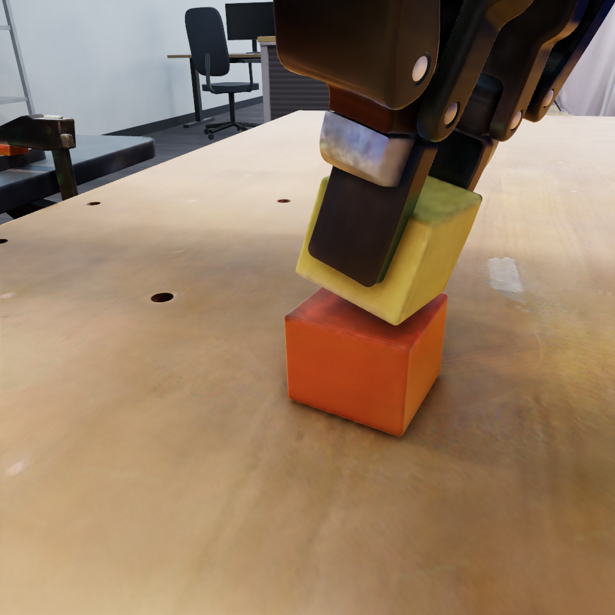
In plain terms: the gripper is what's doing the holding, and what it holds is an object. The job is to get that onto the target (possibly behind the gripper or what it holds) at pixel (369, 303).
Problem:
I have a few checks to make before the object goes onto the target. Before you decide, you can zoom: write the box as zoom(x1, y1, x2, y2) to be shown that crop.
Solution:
zoom(220, 130, 560, 470)
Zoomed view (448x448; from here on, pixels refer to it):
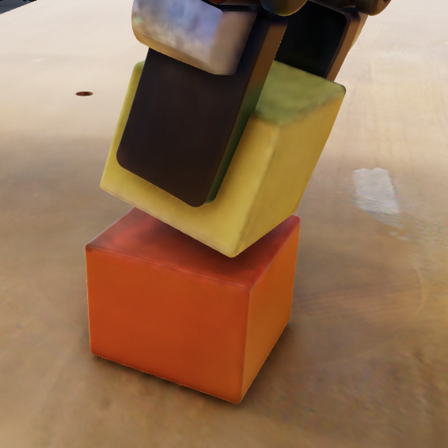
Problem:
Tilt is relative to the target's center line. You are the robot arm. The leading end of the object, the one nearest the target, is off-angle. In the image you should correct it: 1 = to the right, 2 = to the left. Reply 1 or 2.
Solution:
1
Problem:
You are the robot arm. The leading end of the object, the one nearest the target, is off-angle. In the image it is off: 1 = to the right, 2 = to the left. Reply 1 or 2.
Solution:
2
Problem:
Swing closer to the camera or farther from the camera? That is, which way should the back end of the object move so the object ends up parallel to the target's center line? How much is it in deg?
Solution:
4° farther
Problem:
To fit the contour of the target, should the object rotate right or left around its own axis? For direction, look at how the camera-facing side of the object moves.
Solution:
right
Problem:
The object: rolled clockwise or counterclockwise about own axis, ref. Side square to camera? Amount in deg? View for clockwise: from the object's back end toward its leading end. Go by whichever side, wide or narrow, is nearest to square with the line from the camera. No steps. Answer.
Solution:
26° clockwise
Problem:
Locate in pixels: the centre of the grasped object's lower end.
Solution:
x=199, y=201
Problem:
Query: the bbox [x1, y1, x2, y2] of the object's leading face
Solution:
[97, 155, 298, 261]
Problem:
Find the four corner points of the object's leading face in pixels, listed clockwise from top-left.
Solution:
x=97, y=189, x=174, y=155, x=298, y=214, x=232, y=261
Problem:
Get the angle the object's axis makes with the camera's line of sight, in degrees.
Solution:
63
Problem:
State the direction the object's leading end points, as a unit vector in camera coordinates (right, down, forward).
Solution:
[-0.16, 0.84, 0.52]
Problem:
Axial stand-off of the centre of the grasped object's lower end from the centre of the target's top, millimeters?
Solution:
6 mm
